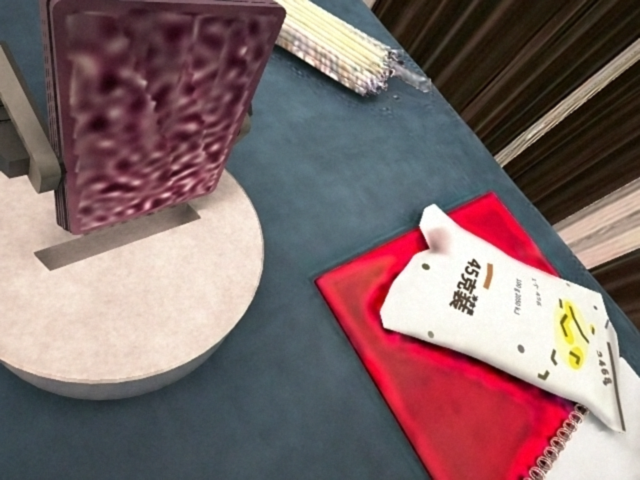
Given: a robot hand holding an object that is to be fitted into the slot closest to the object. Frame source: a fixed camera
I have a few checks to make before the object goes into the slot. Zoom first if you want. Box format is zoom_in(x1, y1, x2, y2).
zoom_in(0, 0, 380, 380)
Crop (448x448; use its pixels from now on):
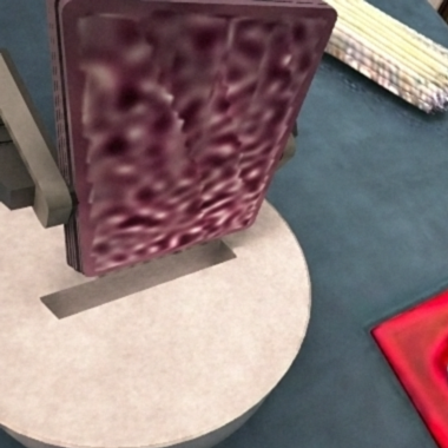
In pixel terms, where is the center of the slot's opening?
(148, 275)
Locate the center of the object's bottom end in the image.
(169, 246)
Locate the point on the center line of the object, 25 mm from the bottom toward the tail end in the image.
(178, 201)
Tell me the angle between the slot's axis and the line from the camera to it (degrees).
28
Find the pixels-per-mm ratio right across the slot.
3.1
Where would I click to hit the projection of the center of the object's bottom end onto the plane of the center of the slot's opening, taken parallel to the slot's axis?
(167, 268)
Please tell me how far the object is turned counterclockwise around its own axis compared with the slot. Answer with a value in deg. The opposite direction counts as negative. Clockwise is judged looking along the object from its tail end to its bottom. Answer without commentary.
+2
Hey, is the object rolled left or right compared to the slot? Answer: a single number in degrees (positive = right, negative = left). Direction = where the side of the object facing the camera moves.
+2
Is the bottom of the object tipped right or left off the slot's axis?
Left
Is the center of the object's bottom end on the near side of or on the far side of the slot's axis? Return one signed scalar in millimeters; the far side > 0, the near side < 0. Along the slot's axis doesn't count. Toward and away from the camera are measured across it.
+3.0
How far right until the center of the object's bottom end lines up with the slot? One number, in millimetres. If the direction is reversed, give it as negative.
-6.2
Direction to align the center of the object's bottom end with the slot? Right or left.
Left
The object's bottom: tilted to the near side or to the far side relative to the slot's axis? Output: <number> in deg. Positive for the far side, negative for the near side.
-2
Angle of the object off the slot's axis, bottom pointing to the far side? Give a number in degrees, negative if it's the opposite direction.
-2
